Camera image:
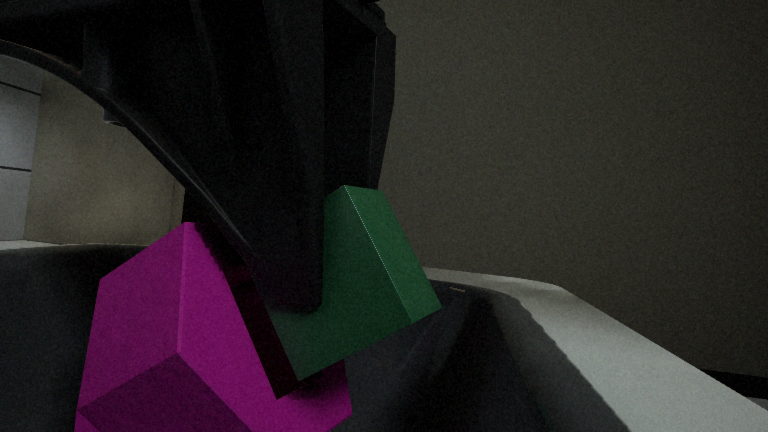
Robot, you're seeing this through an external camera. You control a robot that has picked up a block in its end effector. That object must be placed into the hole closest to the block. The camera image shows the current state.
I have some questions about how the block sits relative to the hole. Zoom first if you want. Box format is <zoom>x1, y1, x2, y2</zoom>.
<zoom>150, 142, 440, 432</zoom>
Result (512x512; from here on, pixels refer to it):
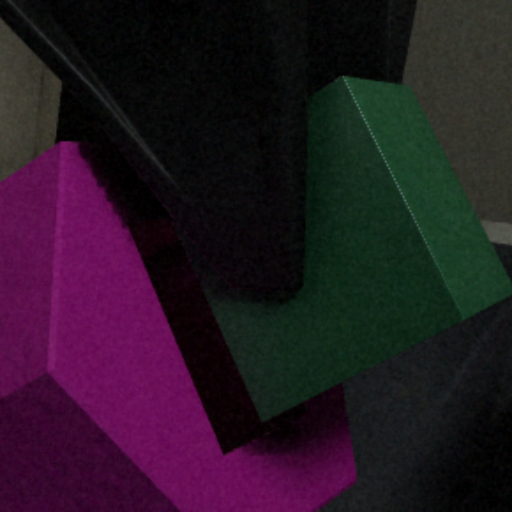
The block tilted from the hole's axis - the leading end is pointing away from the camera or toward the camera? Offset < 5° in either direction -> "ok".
ok
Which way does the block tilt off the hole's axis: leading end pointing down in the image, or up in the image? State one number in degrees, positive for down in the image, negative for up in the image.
0
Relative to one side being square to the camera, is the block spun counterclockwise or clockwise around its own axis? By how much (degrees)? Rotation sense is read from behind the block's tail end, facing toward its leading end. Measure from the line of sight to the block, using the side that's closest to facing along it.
8° clockwise
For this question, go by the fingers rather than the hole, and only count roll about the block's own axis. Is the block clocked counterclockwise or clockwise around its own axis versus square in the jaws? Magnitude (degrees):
0°
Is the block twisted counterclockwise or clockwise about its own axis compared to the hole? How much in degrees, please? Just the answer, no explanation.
1° counterclockwise
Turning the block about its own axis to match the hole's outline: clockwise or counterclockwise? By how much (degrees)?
1° clockwise
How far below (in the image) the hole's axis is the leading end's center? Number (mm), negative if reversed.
-1.7
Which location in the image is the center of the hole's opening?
(222, 322)
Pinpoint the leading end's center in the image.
(253, 292)
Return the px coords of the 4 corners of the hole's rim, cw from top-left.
(126, 221), (220, 213), (308, 412), (223, 456)
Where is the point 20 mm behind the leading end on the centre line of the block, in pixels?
(350, 237)
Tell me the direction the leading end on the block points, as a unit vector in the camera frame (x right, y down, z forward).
[-0.81, 0.49, 0.32]
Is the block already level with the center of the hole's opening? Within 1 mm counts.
no
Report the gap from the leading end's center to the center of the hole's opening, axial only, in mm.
8.0
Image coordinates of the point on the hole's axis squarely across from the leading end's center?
(259, 301)
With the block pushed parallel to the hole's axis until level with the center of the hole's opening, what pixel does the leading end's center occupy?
(216, 313)
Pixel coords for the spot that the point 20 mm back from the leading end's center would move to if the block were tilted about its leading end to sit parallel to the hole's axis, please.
(351, 238)
